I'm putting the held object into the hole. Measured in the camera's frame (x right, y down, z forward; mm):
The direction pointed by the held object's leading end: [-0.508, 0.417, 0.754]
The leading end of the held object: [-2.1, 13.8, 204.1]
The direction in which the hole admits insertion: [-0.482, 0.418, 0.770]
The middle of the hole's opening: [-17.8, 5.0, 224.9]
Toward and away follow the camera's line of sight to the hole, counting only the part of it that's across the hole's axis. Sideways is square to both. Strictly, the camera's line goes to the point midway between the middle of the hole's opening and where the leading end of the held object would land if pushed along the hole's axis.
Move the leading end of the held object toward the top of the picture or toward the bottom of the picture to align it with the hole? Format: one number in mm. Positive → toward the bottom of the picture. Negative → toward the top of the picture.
-16.9
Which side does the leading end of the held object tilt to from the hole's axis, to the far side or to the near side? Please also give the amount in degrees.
1° to the near side
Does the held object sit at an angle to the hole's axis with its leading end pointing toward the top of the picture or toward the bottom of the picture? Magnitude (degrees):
1° up
